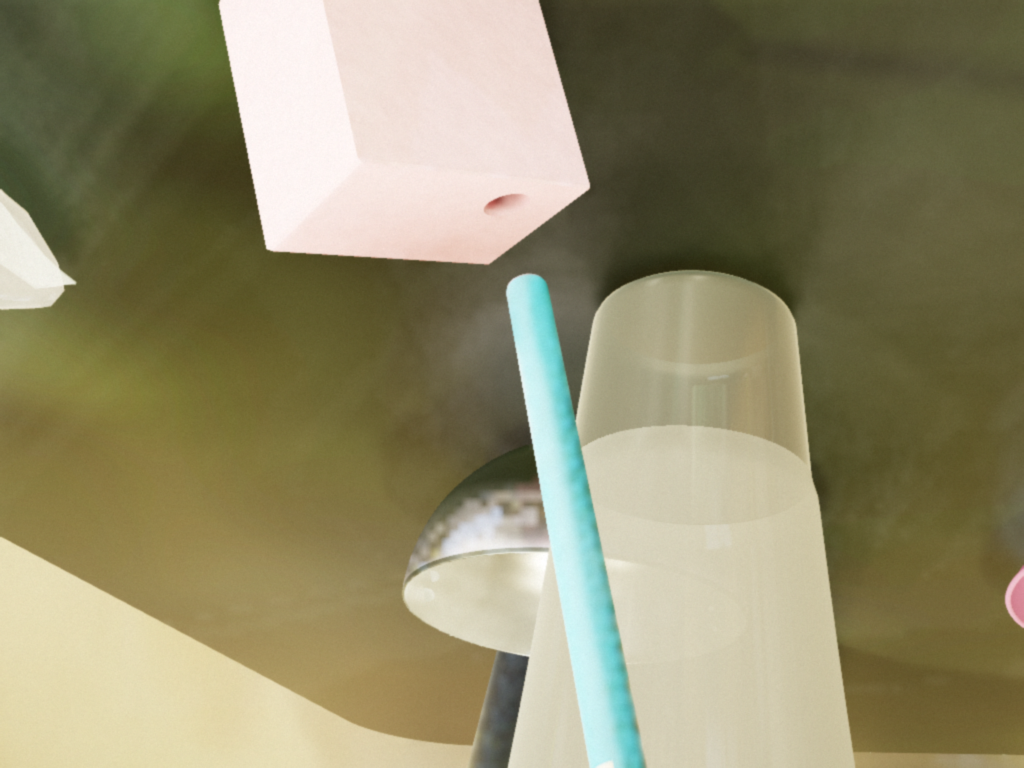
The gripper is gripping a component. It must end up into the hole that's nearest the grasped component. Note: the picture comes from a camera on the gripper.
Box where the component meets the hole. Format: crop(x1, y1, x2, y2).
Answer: crop(380, 120, 740, 480)
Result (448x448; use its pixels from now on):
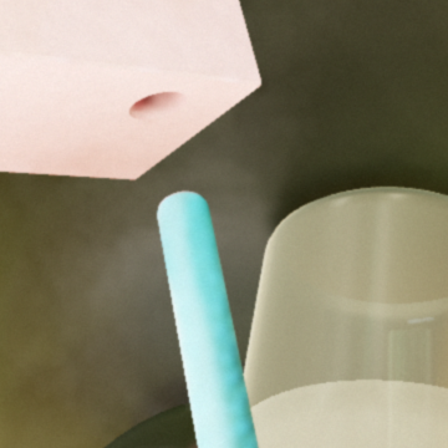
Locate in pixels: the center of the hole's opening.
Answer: x=158, y=105
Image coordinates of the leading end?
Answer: x=181, y=206
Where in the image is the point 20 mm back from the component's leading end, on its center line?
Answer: x=202, y=314
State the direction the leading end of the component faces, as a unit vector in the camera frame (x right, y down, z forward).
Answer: [-0.13, -0.76, 0.64]
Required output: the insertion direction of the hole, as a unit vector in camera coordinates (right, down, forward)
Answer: [-0.23, -0.93, 0.27]
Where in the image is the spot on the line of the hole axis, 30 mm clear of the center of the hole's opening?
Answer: x=207, y=298
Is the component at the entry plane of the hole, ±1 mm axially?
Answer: No
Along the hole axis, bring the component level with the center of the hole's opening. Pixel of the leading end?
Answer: x=153, y=97
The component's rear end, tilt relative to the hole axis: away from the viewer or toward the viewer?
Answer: Toward
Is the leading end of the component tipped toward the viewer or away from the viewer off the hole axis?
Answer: Away
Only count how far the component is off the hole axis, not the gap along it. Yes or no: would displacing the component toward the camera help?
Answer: No
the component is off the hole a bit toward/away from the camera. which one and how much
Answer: toward, 3.3 mm
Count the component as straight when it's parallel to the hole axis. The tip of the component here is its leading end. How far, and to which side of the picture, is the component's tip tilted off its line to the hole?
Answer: 3° to the right
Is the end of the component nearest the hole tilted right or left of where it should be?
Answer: right
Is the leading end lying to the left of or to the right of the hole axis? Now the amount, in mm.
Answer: Left, 0.3 mm
